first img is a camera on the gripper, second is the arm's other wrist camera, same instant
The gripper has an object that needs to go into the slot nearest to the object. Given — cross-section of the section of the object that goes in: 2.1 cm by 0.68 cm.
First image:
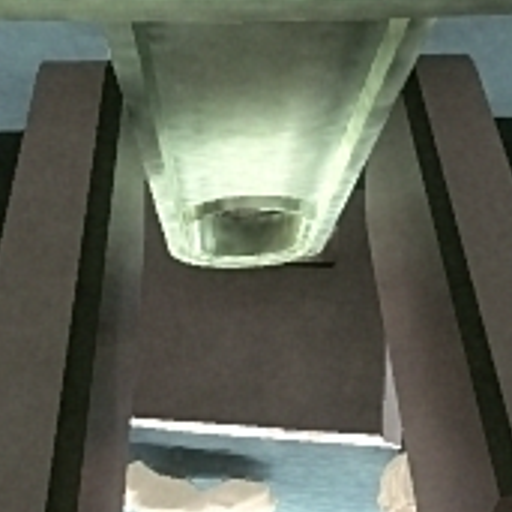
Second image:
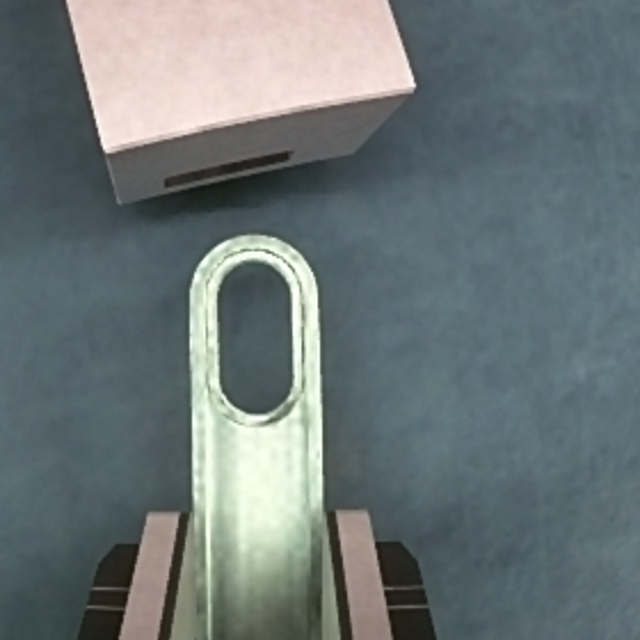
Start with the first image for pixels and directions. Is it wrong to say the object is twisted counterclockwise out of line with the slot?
No
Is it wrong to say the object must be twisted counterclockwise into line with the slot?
Yes
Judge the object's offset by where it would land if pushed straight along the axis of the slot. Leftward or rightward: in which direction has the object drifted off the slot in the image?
Leftward
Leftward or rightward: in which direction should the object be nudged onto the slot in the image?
Rightward
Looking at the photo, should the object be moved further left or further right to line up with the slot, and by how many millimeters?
Further right, 0.6 mm
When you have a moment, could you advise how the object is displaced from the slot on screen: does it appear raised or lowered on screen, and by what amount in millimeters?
Lowered, 3.5 mm
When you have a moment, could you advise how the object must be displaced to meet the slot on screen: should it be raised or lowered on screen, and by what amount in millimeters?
Raised, 3.5 mm
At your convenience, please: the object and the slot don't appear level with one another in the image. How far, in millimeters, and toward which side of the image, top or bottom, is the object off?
Toward the bottom, 3.5 mm
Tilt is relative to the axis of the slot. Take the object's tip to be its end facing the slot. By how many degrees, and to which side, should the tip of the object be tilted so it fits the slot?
12° to the right
